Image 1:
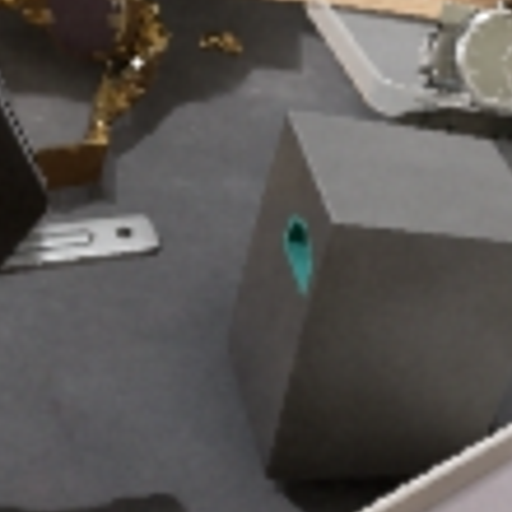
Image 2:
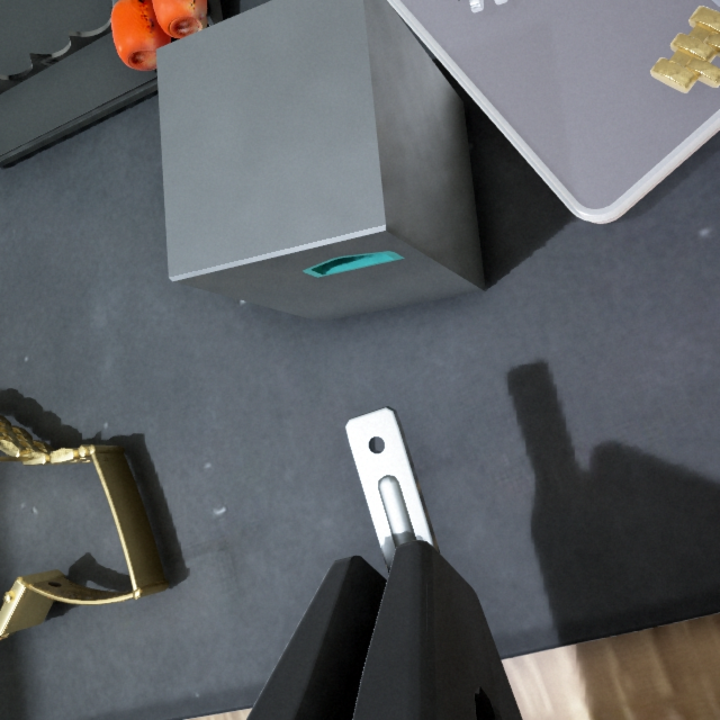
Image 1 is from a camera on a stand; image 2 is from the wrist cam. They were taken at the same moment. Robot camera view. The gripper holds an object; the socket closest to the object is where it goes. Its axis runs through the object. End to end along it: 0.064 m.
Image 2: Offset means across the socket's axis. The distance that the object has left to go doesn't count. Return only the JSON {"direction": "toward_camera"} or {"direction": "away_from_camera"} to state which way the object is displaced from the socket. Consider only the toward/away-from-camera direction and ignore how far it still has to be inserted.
{"direction": "toward_camera"}
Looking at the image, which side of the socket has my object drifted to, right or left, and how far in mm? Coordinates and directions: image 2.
Right, 0.7 mm
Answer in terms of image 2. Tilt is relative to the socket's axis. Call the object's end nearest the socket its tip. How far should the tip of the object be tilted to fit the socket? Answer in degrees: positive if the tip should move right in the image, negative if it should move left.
+11°
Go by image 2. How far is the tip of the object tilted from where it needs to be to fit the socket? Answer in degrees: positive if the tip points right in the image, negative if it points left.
-11°
